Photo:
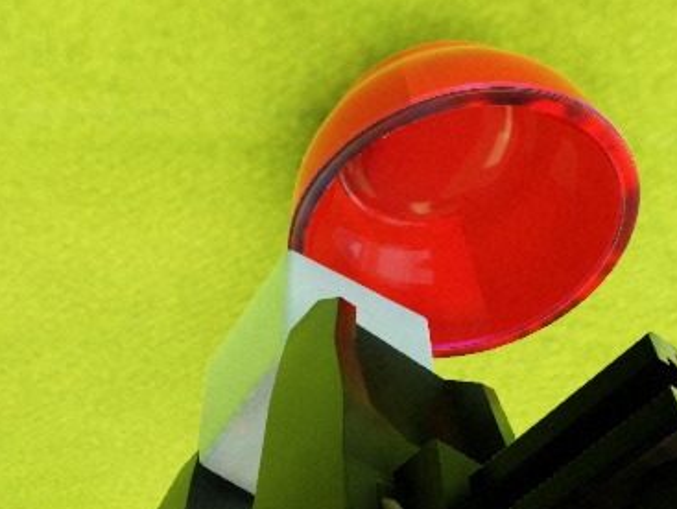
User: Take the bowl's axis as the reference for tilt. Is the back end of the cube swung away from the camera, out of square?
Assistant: No
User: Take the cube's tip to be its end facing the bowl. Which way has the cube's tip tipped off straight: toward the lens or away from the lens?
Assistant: Away from the lens, by 10°.
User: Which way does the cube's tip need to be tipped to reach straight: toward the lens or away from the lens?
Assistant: Toward the lens, by 10°.
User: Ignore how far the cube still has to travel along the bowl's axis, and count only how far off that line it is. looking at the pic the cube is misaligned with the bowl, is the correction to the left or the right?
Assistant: to the right
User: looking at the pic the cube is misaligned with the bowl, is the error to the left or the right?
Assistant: to the left
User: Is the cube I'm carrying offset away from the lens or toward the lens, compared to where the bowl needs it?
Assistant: It's offset away from the lens.
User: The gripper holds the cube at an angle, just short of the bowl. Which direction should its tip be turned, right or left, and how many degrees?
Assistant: Left, 3 degrees
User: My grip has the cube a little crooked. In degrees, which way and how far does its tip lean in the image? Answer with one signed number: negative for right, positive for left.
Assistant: -3°
